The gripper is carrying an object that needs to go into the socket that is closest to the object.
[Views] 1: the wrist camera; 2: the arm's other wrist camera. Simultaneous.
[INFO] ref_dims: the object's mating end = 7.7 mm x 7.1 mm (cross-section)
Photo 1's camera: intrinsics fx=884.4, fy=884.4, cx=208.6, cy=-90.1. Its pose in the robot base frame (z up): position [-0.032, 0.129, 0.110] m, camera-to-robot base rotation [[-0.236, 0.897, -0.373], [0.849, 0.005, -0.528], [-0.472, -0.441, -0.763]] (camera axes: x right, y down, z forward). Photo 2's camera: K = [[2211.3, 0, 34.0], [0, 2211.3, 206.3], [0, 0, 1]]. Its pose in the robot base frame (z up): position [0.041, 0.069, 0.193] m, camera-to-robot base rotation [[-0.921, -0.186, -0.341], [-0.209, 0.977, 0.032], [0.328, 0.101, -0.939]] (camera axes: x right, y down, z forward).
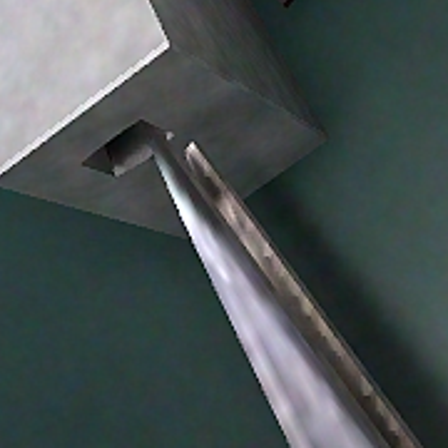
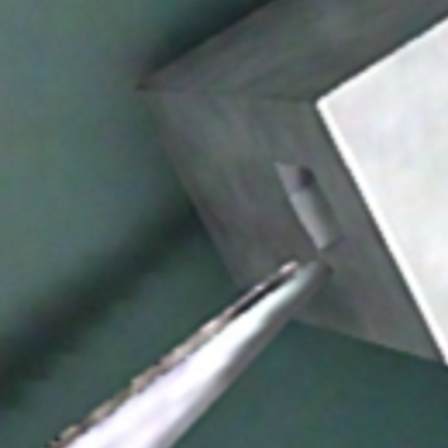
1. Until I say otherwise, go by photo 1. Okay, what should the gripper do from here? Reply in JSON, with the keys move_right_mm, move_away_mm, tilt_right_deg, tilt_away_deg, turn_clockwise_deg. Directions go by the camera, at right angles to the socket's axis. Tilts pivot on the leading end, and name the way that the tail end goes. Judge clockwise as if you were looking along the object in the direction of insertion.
{"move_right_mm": -4.7, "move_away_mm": 0.7, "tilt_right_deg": -6, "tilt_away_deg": 5, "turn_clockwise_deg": 10}

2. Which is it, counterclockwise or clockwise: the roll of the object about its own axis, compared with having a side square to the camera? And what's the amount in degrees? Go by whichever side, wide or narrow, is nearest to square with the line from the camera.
29° counterclockwise

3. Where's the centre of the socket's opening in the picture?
(129, 149)

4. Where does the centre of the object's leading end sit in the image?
(174, 143)

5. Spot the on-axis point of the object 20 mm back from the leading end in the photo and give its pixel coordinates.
(269, 302)

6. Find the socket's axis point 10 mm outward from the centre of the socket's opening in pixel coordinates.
(161, 231)

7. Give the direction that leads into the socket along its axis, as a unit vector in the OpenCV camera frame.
[-0.39, -0.67, 0.63]

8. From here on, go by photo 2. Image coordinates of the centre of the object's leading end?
(313, 266)

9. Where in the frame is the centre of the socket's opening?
(313, 209)

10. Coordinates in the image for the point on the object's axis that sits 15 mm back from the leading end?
(183, 382)

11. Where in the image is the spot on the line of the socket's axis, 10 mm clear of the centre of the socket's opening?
(216, 272)

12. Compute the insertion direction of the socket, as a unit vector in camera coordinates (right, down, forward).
[0.83, -0.51, 0.23]

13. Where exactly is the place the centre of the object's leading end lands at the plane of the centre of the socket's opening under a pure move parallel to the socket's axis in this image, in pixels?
(330, 255)

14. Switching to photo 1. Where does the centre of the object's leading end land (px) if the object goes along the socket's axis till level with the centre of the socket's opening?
(168, 128)
